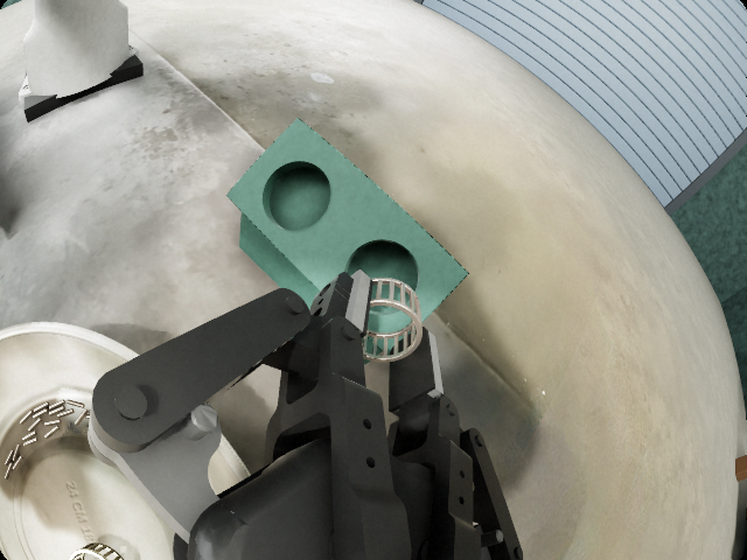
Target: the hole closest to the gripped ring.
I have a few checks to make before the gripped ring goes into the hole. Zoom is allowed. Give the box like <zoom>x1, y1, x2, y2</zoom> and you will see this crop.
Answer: <zoom>260, 210, 490, 440</zoom>
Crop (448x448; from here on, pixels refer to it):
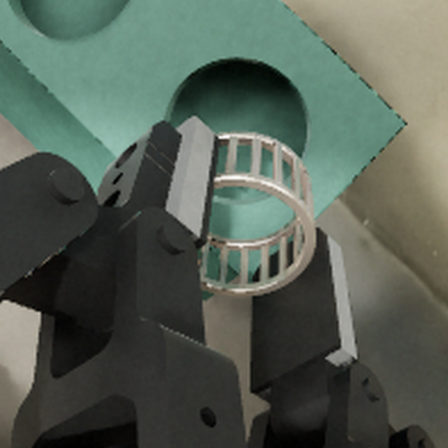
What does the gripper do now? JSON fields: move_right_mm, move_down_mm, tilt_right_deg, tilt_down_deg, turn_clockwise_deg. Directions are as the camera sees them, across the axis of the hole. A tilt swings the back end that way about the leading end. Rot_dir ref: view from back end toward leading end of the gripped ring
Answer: {"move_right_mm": -1.3, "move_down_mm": -13.5, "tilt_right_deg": 2, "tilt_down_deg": -29, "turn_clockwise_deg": 0}
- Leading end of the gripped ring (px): (240, 192)
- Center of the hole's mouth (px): (236, 131)
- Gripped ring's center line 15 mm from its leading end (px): (237, 233)
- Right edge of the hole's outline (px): (310, 131)
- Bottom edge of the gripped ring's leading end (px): (241, 246)
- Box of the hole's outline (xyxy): [163, 57, 310, 204]
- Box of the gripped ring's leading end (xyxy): [169, 130, 311, 246]
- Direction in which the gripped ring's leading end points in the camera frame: [0.07, -0.51, 0.85]
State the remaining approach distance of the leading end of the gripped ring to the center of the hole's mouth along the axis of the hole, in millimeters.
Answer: Hard to tell from nearly end-on: roughly 14 to 31 mm. A look from the side would help.
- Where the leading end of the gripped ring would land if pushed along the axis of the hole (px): (241, 183)
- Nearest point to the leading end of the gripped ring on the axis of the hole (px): (234, 133)
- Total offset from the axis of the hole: 13.6 mm
